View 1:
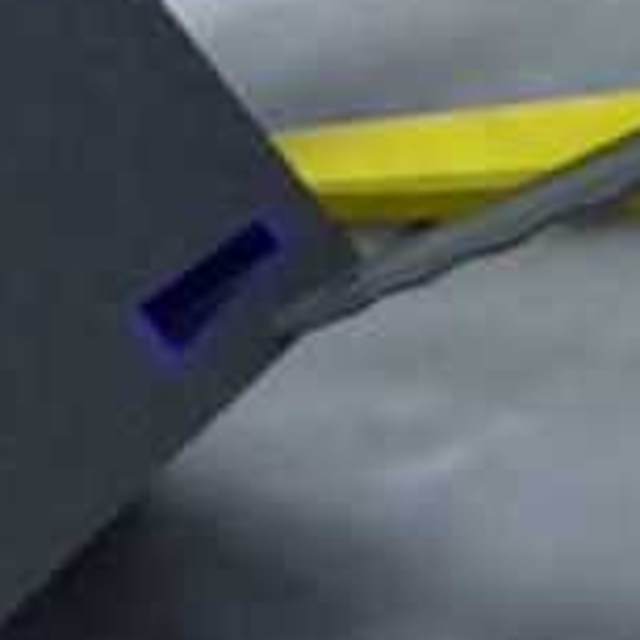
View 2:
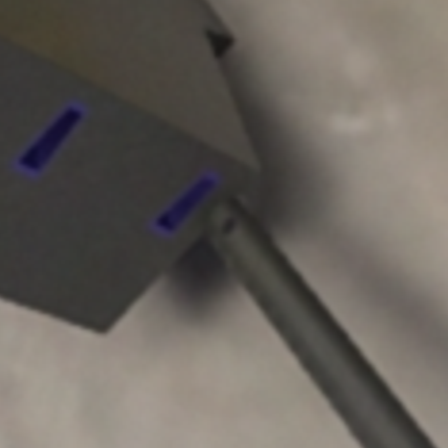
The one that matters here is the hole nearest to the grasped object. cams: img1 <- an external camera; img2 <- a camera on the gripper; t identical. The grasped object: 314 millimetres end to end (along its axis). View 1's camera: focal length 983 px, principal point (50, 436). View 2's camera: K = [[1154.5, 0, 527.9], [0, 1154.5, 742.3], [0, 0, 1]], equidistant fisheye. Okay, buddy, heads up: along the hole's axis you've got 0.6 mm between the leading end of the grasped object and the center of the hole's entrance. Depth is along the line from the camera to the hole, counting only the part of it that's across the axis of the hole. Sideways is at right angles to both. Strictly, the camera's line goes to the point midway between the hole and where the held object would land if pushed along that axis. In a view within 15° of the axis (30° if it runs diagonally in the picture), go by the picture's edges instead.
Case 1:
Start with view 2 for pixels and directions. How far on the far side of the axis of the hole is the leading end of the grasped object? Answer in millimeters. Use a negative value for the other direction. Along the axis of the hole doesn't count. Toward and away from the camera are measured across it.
3.4
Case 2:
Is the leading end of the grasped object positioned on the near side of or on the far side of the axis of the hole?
far side
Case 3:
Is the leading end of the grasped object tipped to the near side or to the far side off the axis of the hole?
far side
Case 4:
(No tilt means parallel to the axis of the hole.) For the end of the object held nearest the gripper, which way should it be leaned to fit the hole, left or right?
left
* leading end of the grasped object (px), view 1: (281, 319)
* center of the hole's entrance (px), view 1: (218, 284)
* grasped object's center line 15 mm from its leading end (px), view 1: (425, 253)
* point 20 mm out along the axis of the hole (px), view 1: (365, 194)
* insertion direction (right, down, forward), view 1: [-0.31, 0.14, 0.94]
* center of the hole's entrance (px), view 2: (188, 204)
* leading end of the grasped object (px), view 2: (216, 209)
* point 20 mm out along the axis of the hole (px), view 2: (209, 270)
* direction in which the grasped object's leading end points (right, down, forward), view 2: [-0.55, -0.78, 0.31]
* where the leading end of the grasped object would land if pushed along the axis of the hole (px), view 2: (215, 207)
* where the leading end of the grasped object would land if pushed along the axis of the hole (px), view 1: (277, 321)
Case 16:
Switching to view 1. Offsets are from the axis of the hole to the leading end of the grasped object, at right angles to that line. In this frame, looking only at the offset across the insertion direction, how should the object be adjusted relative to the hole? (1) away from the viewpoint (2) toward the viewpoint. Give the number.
2
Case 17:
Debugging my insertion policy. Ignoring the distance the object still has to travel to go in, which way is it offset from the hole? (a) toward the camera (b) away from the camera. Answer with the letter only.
b
